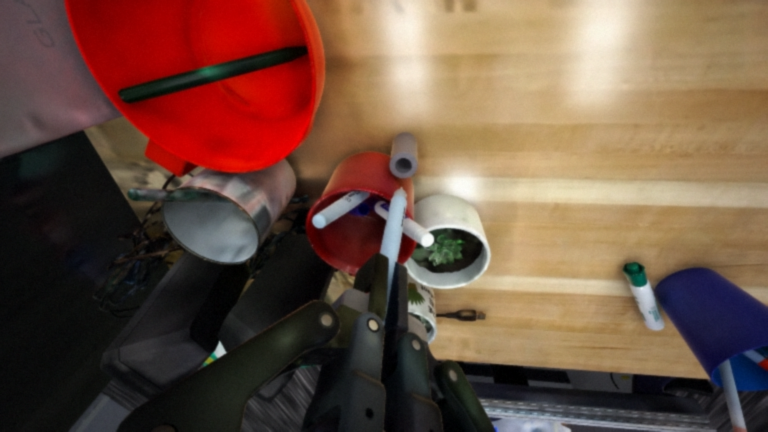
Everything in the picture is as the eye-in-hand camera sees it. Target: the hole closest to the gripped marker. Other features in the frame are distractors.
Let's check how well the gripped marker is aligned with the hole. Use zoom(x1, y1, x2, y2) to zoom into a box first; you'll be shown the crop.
zoom(360, 150, 460, 250)
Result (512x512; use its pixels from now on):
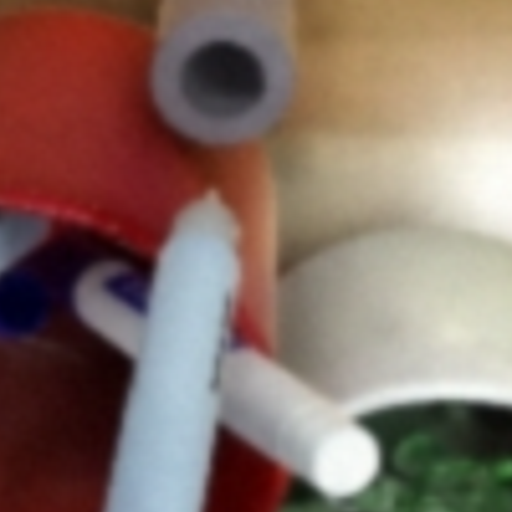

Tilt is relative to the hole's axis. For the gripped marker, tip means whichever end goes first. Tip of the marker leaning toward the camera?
Yes

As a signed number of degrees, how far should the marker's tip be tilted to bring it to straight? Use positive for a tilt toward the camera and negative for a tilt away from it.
-9°

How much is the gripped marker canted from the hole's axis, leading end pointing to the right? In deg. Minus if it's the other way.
4

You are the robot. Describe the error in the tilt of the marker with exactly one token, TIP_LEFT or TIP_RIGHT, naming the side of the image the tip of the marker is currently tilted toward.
TIP_RIGHT

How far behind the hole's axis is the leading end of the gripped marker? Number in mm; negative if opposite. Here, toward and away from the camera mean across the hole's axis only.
0.1

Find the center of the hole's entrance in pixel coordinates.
[222, 80]

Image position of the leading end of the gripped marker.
[212, 192]

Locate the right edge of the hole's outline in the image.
[265, 83]

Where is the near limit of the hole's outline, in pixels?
[225, 41]

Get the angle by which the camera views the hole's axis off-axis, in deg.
25

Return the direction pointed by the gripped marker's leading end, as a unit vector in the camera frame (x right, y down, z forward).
[0.16, -0.69, 0.71]

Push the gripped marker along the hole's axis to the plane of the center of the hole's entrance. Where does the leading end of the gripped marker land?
[220, 81]
